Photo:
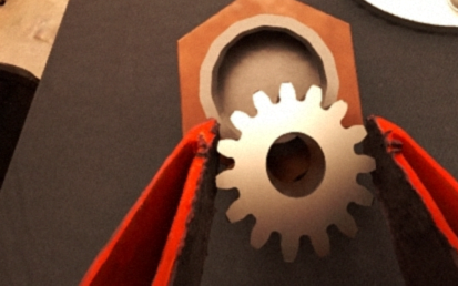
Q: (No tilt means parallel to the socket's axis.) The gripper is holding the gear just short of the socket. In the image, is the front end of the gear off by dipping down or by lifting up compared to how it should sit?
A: down
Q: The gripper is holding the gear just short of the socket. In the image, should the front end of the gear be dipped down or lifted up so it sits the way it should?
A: up
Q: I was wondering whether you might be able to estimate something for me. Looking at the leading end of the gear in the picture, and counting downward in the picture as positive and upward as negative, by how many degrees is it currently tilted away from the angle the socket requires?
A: +12.8°
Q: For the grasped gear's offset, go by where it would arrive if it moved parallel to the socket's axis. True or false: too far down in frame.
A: True
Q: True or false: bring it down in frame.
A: False
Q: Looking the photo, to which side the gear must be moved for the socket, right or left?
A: Left
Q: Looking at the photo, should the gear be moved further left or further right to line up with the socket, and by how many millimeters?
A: Further left, 6 mm
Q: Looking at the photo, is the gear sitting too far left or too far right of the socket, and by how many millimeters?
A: Too far right, 6 mm
